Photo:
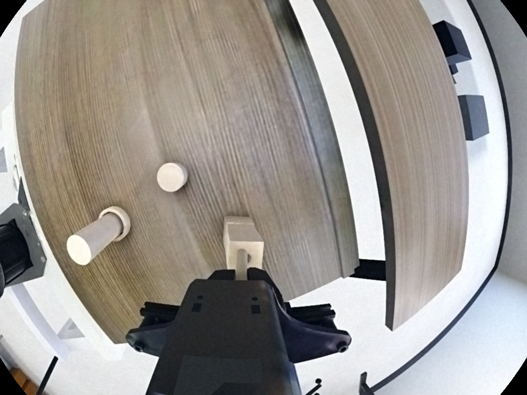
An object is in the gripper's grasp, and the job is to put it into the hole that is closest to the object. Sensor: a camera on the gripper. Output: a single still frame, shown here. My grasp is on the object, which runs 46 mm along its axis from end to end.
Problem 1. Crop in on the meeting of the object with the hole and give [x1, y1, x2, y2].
[190, 200, 290, 300]
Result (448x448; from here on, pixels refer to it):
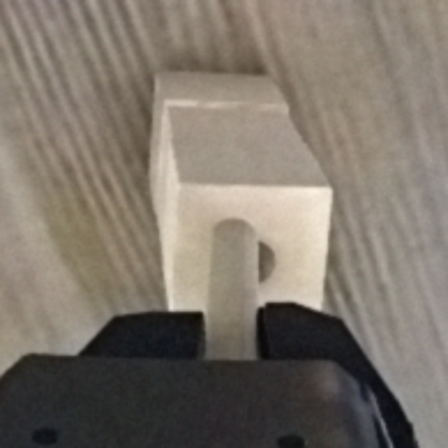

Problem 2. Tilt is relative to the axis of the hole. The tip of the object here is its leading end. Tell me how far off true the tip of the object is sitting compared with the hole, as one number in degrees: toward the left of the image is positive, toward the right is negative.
-9°

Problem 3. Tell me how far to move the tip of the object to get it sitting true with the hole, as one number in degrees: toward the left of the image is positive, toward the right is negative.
9°

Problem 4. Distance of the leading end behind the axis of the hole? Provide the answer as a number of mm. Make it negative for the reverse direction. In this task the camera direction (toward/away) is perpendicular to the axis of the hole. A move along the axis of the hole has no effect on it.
-8

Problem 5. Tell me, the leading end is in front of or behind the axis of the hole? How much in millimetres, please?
8 mm in front

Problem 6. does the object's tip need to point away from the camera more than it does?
yes

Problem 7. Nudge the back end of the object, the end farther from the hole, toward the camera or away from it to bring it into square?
Toward the camera

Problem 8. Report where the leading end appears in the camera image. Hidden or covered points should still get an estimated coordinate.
(233,237)

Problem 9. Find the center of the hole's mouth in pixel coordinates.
(250,263)

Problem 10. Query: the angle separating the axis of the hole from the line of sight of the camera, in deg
28

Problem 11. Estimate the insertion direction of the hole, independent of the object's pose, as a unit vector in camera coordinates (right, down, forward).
[-0.22, -0.17, 0.96]

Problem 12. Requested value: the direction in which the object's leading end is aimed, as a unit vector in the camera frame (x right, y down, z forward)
[-0.08, -0.26, 0.96]

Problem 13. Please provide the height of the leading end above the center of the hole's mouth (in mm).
3

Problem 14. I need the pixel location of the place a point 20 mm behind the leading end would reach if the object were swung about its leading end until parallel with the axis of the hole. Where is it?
(250,288)

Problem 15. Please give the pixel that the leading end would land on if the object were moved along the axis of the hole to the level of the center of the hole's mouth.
(231,231)

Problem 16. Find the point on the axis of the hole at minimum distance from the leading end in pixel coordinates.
(252,269)
